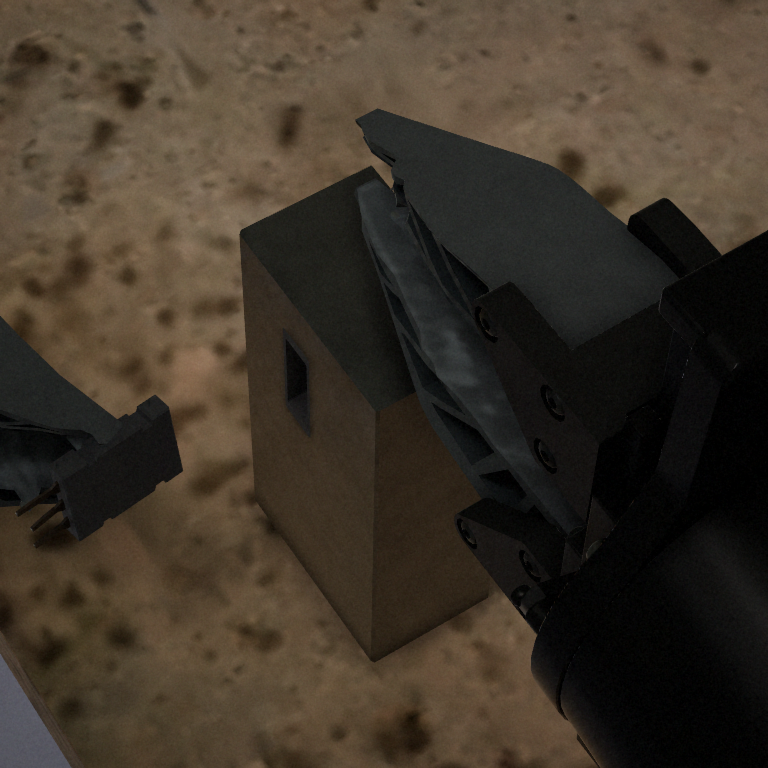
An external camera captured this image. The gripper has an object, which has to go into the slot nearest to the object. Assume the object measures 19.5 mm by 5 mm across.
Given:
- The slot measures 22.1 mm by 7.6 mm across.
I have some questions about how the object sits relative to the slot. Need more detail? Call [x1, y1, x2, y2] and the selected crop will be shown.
[0, 170, 430, 600]
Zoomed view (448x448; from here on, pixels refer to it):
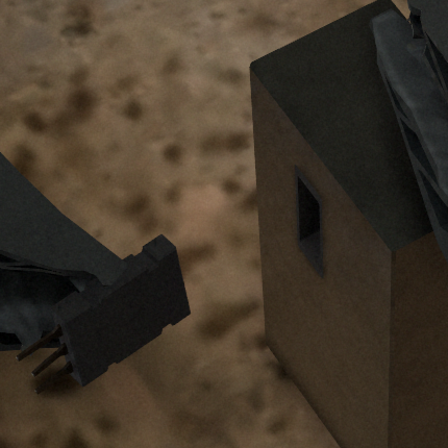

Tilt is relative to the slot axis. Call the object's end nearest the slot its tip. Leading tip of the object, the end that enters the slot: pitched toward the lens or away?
Away

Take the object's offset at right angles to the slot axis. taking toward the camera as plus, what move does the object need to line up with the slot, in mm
+8.3 mm

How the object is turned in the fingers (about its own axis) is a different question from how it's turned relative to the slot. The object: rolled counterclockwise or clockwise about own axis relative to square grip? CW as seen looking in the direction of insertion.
counterclockwise

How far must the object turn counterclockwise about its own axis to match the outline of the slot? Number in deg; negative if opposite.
-9

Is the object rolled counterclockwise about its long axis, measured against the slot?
yes

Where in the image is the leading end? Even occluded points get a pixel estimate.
[176, 274]

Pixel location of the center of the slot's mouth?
[309, 222]

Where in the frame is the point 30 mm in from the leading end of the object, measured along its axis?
[46, 361]

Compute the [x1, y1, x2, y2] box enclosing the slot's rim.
[297, 174, 320, 269]

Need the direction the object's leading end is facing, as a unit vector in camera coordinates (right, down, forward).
[0.76, -0.53, 0.38]

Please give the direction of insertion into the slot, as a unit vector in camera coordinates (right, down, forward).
[0.84, -0.44, 0.31]

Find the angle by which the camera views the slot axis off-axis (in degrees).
74°

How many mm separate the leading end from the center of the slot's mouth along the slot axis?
25.2 mm

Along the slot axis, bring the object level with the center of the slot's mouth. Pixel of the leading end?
[291, 214]

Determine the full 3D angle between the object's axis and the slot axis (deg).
8°
